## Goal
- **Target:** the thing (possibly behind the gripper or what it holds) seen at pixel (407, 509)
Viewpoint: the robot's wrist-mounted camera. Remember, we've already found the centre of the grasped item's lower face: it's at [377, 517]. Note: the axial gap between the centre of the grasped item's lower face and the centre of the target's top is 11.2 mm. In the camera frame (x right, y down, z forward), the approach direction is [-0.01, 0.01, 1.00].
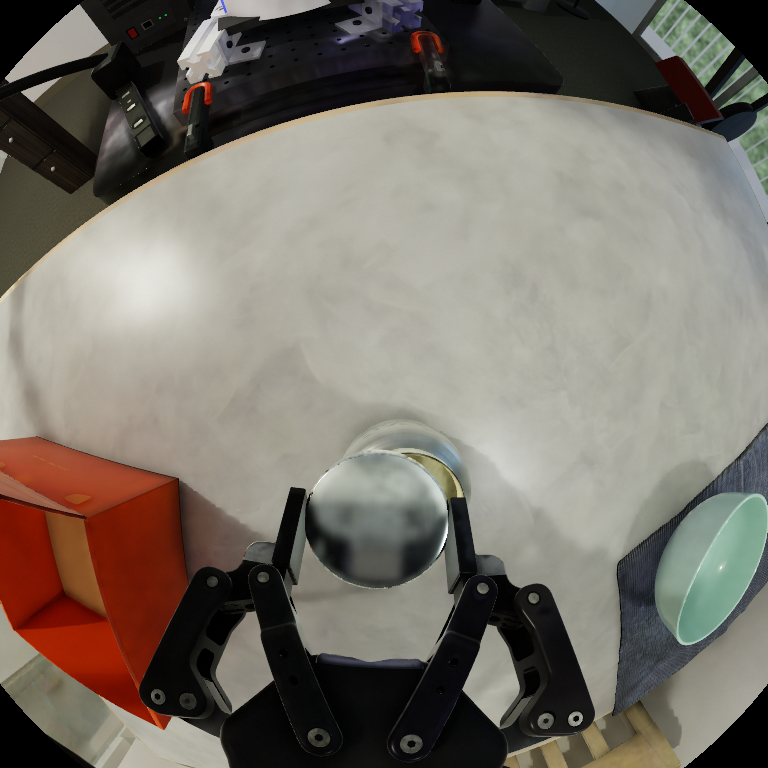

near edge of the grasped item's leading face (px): [370, 449]
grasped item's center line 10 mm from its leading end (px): [377, 523]
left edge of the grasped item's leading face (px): [309, 521]
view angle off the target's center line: 21°
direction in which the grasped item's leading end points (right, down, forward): [-0.01, 0.13, 0.99]
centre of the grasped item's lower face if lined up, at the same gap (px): [409, 518]
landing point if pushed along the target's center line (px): [377, 508]
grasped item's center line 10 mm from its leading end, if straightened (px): [377, 525]

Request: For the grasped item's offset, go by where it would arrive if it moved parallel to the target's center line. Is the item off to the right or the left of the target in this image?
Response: The left

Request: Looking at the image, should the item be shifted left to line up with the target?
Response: No

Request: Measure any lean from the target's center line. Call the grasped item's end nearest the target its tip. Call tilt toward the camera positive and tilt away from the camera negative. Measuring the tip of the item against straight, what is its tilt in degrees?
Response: -7°

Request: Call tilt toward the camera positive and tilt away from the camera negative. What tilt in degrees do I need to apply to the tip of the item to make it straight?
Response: +7°

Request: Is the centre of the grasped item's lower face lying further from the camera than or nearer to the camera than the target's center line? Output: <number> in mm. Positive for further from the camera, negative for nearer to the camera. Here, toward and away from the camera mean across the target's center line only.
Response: -2.1

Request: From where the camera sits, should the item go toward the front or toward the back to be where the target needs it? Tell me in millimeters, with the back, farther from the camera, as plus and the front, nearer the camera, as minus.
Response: +2.1 mm

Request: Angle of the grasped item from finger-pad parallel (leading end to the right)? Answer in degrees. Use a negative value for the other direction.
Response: 1
